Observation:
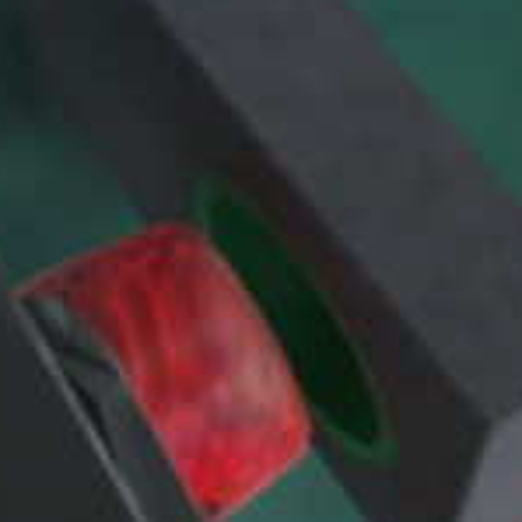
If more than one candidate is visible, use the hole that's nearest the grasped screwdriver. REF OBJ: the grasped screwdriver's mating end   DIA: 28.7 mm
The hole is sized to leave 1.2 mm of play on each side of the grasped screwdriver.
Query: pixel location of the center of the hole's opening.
[290, 321]
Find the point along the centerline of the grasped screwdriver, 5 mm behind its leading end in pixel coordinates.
[207, 354]
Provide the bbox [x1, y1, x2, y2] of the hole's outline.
[208, 196, 379, 445]
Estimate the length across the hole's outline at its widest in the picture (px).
294
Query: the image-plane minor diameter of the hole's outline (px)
70
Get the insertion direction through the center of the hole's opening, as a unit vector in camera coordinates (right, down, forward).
[0.82, -0.52, 0.24]
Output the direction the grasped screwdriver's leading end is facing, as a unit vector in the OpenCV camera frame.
[0.86, -0.49, 0.17]
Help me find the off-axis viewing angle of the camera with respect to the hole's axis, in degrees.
76
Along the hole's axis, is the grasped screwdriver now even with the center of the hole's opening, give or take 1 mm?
No
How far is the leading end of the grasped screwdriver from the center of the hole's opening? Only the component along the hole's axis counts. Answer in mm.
7.4 mm
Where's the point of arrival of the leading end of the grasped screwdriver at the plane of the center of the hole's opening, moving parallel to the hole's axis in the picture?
[312, 289]
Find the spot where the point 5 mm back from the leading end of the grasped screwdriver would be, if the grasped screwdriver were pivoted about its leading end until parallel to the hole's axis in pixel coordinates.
[208, 356]
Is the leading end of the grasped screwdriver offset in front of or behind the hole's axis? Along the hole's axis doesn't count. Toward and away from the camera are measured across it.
In front
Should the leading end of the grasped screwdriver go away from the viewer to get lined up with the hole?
Yes
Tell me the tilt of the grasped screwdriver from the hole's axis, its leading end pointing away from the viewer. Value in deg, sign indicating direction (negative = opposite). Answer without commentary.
-4
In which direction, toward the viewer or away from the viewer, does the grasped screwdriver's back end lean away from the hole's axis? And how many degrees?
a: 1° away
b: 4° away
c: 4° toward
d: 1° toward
b
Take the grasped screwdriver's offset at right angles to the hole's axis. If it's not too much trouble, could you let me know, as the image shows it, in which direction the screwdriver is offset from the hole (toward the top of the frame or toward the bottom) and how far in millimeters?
Toward the top of the frame, 1.6 mm
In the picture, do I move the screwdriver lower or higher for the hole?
Move it lower in the picture.
